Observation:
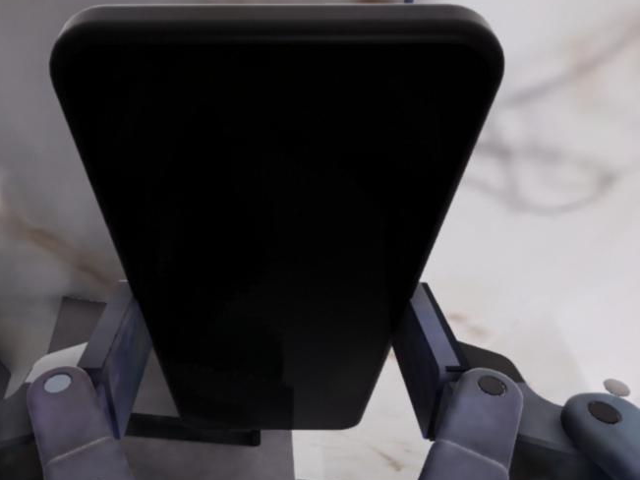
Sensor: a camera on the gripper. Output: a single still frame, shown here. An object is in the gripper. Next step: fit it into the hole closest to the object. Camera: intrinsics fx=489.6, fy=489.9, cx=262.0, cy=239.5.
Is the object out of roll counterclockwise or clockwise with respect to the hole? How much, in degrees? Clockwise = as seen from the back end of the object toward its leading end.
clockwise, 2°
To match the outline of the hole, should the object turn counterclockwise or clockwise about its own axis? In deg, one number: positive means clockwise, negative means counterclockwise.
-2
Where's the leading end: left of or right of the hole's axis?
right
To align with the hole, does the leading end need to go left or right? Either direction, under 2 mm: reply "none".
left
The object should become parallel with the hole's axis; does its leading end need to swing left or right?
left
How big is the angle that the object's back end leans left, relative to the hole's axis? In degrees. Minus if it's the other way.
20
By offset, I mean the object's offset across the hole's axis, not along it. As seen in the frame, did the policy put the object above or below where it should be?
Below
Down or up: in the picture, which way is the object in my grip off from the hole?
down
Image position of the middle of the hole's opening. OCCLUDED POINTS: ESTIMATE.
x=182, y=428
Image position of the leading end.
x=270, y=420
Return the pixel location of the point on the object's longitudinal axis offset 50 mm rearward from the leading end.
x=271, y=368
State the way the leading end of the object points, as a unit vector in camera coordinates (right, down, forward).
[0.01, 0.64, 0.77]
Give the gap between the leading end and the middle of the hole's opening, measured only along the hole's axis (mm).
25 mm
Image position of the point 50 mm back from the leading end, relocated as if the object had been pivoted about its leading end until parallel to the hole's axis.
x=321, y=370
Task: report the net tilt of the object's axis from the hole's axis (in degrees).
20°
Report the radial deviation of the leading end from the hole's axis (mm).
32 mm
